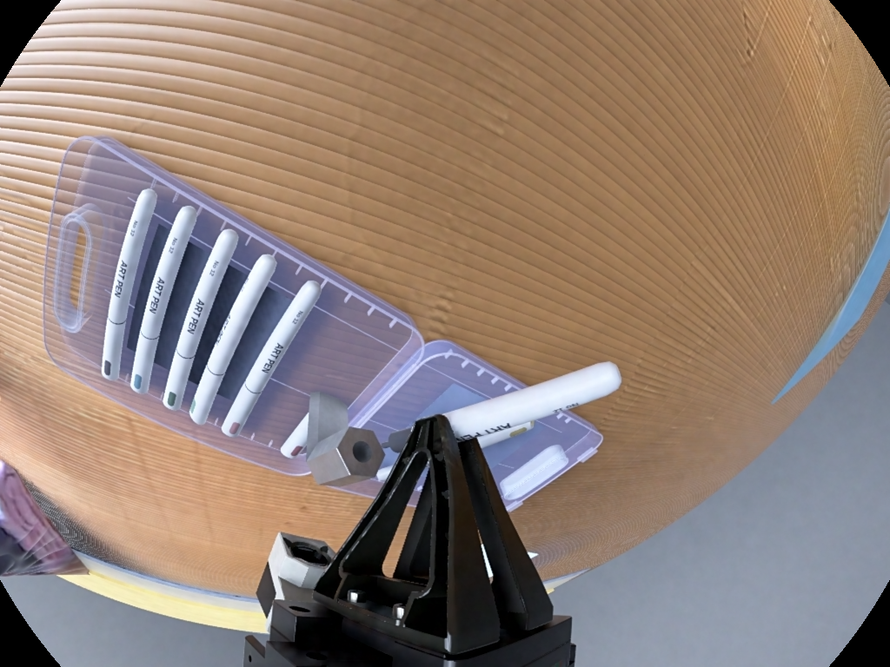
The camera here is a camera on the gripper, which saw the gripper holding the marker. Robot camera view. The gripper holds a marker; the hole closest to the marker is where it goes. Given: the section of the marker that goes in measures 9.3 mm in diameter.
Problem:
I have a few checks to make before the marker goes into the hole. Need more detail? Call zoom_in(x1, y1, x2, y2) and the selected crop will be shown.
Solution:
zoom_in(320, 400, 420, 500)
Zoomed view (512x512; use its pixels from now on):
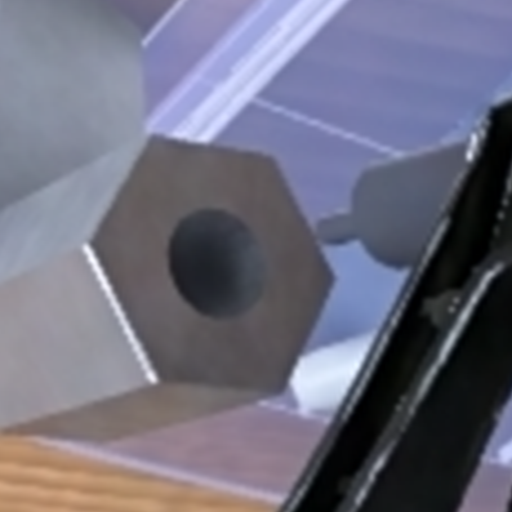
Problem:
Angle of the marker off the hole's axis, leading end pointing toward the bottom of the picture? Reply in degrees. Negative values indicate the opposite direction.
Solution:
-6
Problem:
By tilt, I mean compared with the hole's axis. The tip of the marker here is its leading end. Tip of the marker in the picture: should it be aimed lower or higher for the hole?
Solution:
lower
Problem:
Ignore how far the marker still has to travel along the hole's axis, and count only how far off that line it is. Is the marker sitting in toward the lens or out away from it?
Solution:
out
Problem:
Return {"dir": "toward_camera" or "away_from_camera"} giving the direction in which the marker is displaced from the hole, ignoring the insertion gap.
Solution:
{"dir": "away_from_camera"}
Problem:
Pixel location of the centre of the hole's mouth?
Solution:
[217, 263]
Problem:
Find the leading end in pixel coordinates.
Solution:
[319, 233]
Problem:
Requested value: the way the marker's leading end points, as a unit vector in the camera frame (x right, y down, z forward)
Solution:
[-0.76, 0.36, 0.55]
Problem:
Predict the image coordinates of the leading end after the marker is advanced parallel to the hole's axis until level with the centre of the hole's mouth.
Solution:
[237, 265]
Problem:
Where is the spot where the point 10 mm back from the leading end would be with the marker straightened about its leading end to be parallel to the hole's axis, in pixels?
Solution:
[387, 205]
